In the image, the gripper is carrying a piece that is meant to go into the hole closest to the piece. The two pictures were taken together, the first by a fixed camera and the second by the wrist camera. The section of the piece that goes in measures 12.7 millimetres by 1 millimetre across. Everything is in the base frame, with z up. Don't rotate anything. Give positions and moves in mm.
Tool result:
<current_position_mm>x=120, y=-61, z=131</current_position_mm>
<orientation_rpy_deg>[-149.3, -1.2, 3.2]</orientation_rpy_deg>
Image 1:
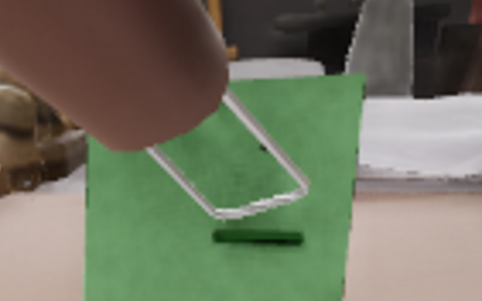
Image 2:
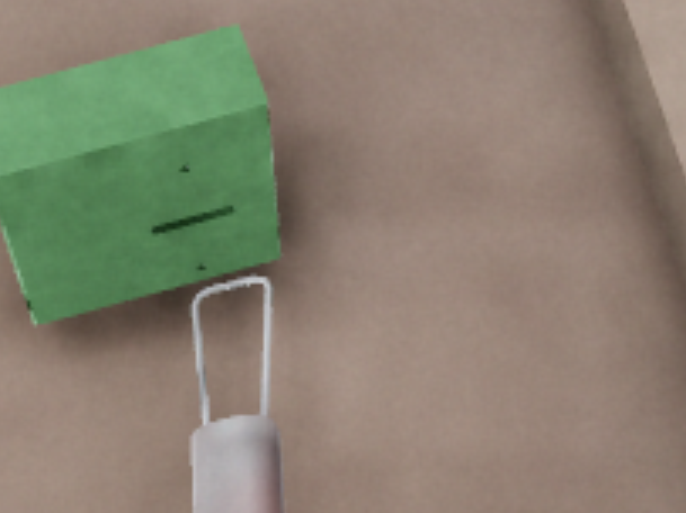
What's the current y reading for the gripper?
-61 mm
